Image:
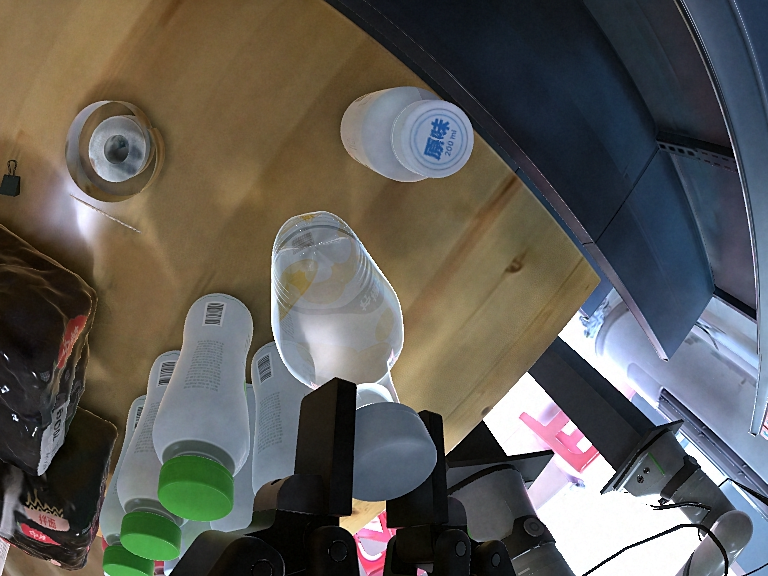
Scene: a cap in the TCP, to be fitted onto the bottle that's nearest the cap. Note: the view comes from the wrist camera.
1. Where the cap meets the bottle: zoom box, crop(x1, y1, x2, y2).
crop(260, 290, 490, 520)
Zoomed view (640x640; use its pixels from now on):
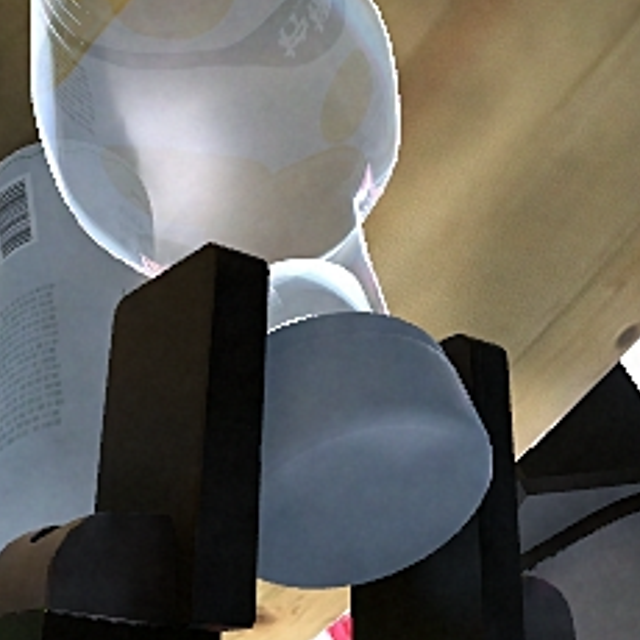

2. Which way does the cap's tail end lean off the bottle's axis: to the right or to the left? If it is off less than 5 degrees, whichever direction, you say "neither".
neither

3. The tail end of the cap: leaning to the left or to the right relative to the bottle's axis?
right

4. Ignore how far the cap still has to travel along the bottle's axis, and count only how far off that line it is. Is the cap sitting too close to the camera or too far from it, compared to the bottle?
Too close

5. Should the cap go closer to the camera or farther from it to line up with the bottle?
Farther
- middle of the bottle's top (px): (312, 378)
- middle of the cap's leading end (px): (322, 411)
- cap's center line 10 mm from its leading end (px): (349, 476)
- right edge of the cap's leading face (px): (447, 364)
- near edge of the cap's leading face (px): (289, 320)
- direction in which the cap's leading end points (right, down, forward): [-0.29, -0.39, 0.87]

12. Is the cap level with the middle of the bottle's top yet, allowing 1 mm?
no
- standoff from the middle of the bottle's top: 17 mm
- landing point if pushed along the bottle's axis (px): (287, 312)
